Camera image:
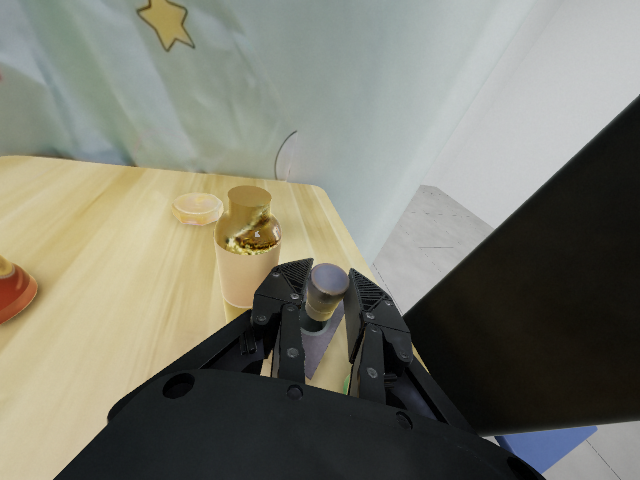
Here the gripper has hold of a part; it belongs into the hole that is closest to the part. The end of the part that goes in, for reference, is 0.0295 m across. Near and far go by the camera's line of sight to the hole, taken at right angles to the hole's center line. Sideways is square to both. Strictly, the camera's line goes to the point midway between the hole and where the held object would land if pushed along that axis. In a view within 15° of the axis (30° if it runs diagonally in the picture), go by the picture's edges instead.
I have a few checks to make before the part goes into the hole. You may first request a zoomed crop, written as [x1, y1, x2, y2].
[260, 260, 360, 360]
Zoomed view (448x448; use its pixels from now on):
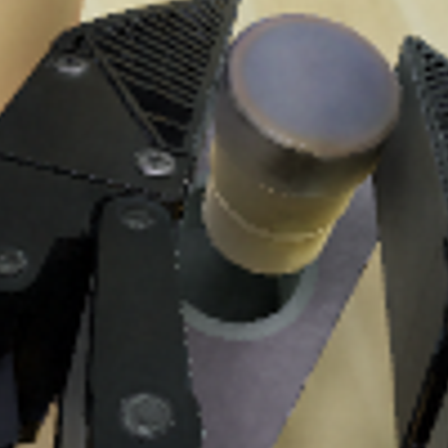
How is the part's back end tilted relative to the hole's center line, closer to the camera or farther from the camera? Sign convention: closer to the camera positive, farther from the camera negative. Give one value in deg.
-1
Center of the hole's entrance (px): (233, 248)
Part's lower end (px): (265, 215)
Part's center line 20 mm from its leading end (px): (284, 158)
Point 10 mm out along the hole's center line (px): (243, 226)
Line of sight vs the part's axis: 34°
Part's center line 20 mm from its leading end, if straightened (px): (289, 163)
